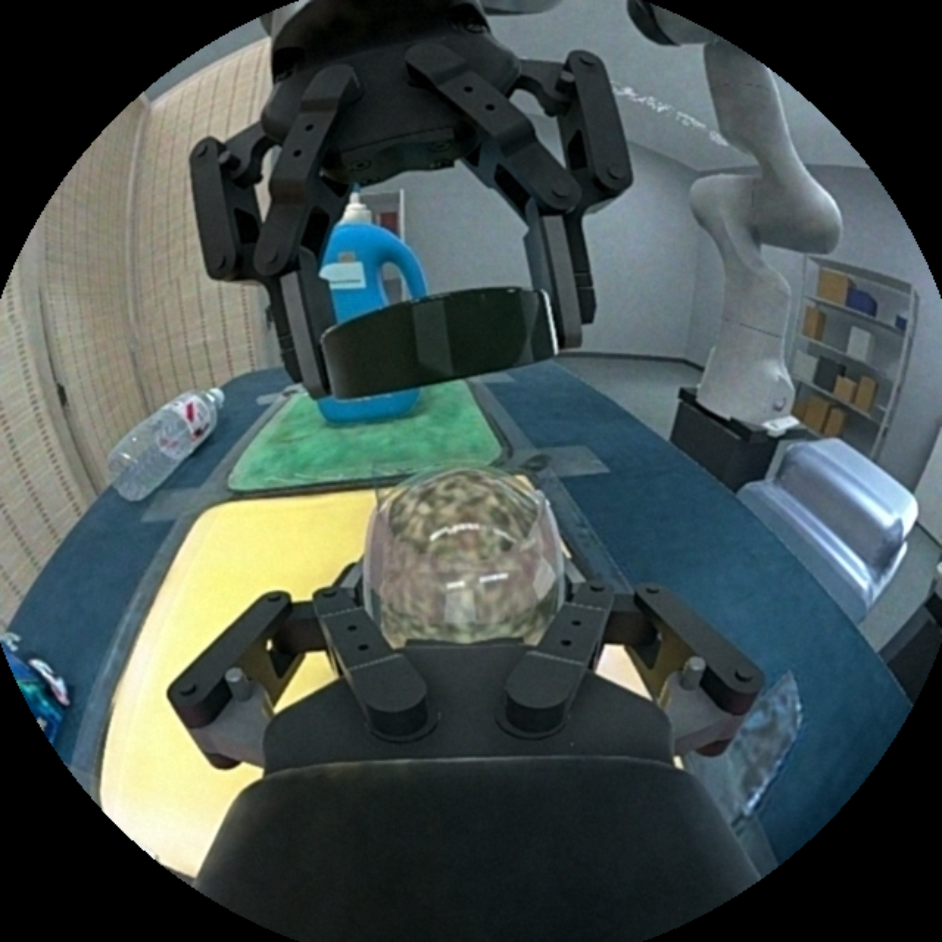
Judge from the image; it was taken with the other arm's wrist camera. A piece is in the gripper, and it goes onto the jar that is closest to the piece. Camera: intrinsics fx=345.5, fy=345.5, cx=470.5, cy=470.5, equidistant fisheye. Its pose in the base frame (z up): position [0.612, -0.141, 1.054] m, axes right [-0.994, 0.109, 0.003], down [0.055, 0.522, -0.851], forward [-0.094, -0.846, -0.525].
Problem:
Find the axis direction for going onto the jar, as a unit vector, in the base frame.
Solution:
[0.00, 0.00, -1.00]

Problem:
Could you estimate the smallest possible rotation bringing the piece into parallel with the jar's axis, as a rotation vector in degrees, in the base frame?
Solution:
[-12, -9, 0]

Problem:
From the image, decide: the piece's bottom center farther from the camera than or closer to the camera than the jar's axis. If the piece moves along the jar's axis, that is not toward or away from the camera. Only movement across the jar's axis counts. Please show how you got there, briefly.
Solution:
Bottom at (445, 372), jar at (461, 484)
Gap along the axis ≈ 40.6 mm
Pushed straight on, it lands at (449, 489)
Its miss has a component of 3.7 px closer to the camera
Scale that way ≈ 1.63 px/mm
Offset = 3.7 / 1.63 = 2.3 mm
So: Closer

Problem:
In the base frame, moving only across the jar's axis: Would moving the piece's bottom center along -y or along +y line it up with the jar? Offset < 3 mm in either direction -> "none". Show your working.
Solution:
Move right ≈ 4.4 mm, along [-1.00, 0.06, 0.00]
Move farther from the camera ≈ 2.3 mm, along [-0.06, -1.00, 0.00]
y: 4.4 × 0.06 + 2.3 × -1.0 = -2.0 mm
So: none

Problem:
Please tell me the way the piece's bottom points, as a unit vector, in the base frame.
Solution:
[-0.16, 0.20, -0.97]

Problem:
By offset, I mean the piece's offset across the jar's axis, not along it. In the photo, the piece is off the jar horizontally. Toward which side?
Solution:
The left side

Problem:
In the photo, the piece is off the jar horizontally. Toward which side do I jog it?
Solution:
The right side

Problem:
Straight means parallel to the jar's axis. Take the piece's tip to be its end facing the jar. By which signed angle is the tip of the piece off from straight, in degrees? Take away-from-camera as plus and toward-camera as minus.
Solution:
-11°

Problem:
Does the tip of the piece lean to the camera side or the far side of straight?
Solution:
It leans to the camera side, by 11°.

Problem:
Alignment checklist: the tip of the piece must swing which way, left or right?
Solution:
left

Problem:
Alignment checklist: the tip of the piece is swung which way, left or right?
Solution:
right
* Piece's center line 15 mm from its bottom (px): (435, 322)
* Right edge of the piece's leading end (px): (553, 354)
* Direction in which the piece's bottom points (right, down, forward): [0.18, 0.92, 0.35]
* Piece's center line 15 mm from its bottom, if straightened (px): (444, 321)
